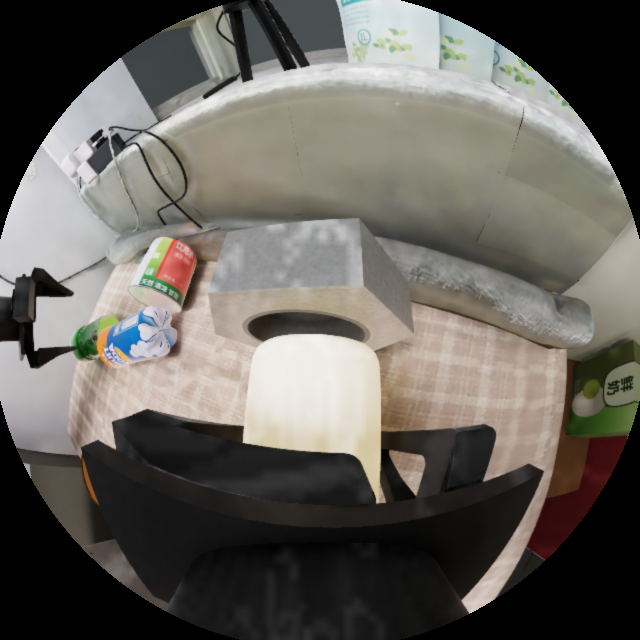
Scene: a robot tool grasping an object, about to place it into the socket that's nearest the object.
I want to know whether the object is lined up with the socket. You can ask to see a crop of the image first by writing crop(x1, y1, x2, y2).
crop(210, 230, 530, 550)
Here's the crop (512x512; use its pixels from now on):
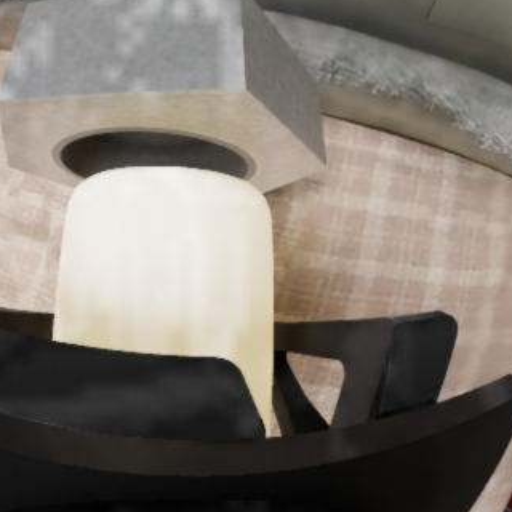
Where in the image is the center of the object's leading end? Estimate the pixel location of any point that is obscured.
(169, 194)
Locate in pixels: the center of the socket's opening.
(153, 169)
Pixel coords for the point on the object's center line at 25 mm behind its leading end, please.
(166, 262)
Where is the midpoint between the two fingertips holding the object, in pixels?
(163, 338)
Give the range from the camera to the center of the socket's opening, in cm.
15.3 cm
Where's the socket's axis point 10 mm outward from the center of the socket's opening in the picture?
(151, 192)
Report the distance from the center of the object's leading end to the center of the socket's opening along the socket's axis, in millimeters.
14.2
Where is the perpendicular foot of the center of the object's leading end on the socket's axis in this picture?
(151, 202)
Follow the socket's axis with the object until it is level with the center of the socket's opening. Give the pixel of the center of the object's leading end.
(172, 158)
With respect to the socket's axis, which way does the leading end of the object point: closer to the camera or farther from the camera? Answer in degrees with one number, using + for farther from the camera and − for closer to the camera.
2
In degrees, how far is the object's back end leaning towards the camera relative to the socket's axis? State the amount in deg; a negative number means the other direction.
2
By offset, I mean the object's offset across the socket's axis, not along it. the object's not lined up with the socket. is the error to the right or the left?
to the right
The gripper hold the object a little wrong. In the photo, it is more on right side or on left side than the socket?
Right side
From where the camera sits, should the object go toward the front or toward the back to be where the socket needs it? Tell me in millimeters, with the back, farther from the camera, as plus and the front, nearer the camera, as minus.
+15.7 mm
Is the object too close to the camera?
Yes.
